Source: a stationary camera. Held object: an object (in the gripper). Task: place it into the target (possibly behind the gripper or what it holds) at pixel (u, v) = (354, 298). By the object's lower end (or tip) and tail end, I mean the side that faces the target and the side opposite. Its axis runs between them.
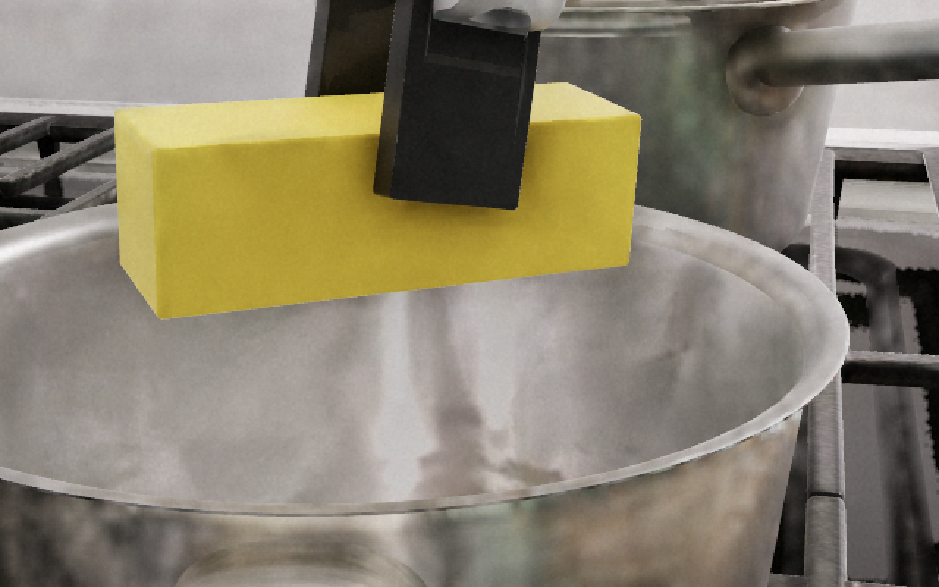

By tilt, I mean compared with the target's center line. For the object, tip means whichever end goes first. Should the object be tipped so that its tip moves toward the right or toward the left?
Its tip should move toward the right.
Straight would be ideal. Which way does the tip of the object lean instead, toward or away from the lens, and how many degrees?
Away from the lens, 3°
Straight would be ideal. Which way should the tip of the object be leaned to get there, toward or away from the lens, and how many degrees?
Toward the lens, 3°
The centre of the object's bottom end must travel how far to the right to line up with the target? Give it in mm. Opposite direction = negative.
-4
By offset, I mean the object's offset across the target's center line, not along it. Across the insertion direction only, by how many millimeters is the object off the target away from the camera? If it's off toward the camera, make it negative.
+9 mm
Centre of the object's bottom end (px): (380, 265)
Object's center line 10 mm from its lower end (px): (381, 208)
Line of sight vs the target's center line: 72 deg
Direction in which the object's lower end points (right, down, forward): [-0.04, 0.94, 0.35]
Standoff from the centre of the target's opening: 3 mm
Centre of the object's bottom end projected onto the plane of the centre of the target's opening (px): (380, 281)
